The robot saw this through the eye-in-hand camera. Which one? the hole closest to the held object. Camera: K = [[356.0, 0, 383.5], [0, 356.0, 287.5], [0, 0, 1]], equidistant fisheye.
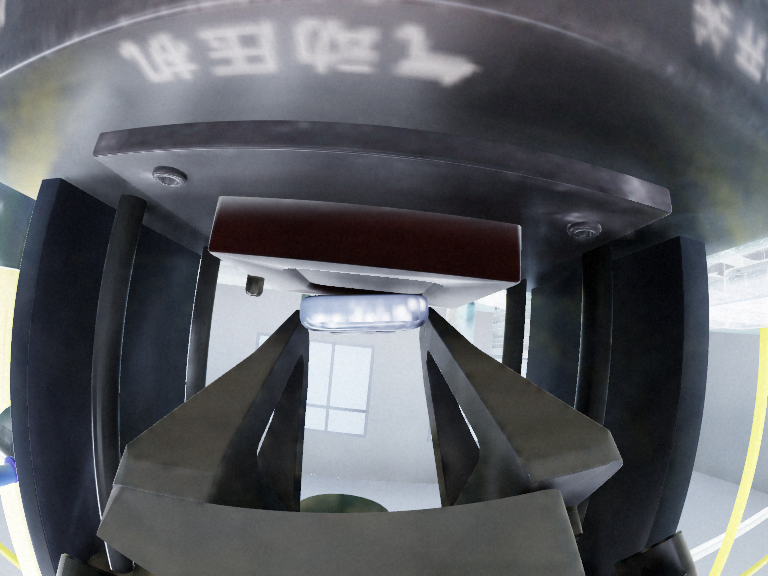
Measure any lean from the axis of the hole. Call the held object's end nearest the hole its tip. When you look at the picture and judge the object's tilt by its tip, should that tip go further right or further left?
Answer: The tip should go further right.
